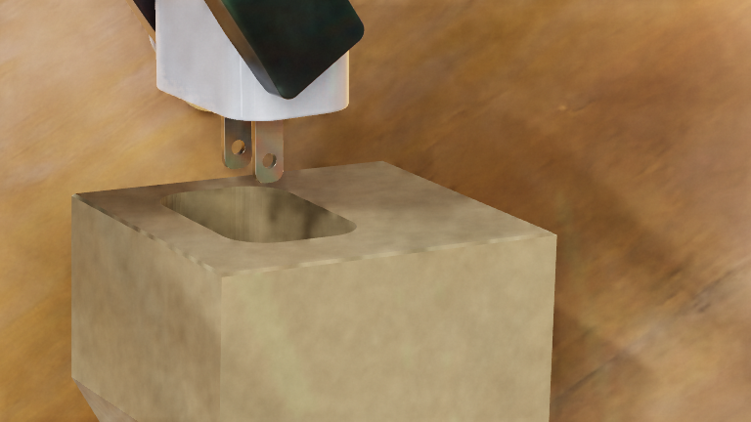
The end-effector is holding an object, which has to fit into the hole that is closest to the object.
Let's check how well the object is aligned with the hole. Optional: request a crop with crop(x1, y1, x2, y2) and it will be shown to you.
crop(20, 0, 430, 410)
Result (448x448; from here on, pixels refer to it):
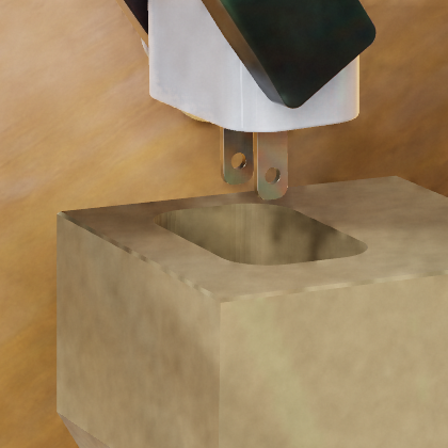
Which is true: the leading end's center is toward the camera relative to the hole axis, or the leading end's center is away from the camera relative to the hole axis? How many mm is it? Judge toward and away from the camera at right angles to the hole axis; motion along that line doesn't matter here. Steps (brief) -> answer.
Leading end at [253, 190], hole at [259, 233]
Gap along the axis ≈ 7.8 mm
Pushed straight in, it lands at [253, 232]
Its miss has a component of 0.8 px away from the camera
Scale that way ≈ 1.35 px/mm
Offset = 0.8 / 1.35 = 0.6 mm
So: 0.6 mm away
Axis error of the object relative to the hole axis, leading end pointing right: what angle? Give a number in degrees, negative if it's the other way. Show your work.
Leading end at [253, 190]
10 mm back along its center line: [253, 137]
If it were straight, that would be at [254, 137]
The difference has a component of 1.4 px left
At about 5.5 px/mm, that's 1.4 / 5.5 = 0.3 mm
Its tail end leans asin(0.3 / 10) = 2° that way, so its leading end points right
So: +2
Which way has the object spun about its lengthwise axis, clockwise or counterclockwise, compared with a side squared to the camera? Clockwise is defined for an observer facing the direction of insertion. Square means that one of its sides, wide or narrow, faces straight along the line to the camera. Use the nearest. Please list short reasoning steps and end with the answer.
Across its leading end, its midline runs from [239, 193] to [268, 188]
Square to the camera, that would run from [237, 191] to [270, 190]
So it's rolled about 29° counterclockwise
So: counterclockwise
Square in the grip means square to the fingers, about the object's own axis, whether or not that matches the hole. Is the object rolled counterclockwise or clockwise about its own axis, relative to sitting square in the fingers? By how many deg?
1 degree counterclockwise
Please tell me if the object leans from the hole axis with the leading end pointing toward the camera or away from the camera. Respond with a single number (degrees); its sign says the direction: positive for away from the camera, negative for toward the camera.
+1
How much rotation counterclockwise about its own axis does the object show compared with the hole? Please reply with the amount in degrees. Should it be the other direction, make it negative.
+2
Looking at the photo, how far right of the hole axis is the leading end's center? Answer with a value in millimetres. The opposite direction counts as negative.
-1.1
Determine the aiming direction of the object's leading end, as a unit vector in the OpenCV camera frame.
[0.00, 0.96, 0.27]
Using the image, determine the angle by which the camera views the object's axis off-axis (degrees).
75
